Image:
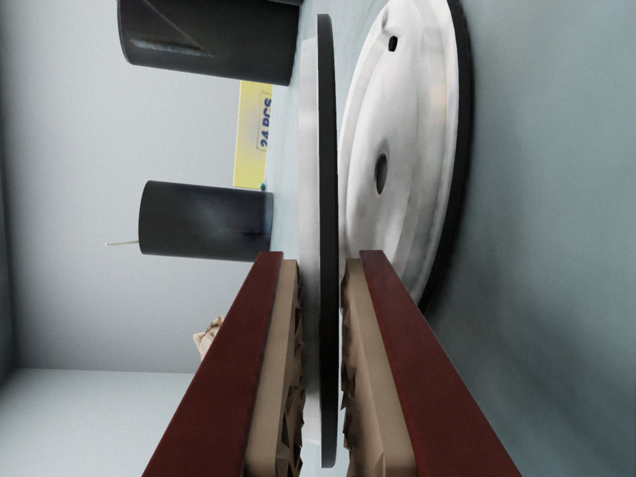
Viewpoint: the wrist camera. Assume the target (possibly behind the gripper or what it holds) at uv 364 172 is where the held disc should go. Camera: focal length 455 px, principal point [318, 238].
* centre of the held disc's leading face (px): [329, 240]
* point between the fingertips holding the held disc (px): [321, 325]
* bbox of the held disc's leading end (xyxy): [325, 14, 339, 467]
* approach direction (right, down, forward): [0.98, 0.08, 0.17]
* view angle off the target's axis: 75 degrees
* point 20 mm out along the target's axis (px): [290, 164]
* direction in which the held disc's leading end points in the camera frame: [1.00, -0.01, 0.00]
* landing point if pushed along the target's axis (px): [374, 244]
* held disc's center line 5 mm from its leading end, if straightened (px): [308, 238]
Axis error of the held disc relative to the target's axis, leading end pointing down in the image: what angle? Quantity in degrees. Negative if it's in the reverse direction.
-6
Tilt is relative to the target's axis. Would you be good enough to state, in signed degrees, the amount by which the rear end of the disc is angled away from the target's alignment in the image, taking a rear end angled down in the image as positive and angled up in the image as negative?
+6°
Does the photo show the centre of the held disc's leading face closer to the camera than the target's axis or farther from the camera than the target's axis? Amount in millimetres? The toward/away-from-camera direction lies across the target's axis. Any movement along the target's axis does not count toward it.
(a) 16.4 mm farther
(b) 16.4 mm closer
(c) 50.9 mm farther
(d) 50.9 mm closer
b
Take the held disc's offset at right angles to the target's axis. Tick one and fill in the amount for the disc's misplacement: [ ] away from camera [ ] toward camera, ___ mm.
Toward camera, 16.4 mm
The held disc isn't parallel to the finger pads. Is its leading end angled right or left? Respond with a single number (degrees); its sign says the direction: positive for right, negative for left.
90
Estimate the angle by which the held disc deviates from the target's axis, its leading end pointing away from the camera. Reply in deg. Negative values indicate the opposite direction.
-9
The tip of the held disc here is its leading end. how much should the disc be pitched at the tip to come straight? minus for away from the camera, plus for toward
-9°
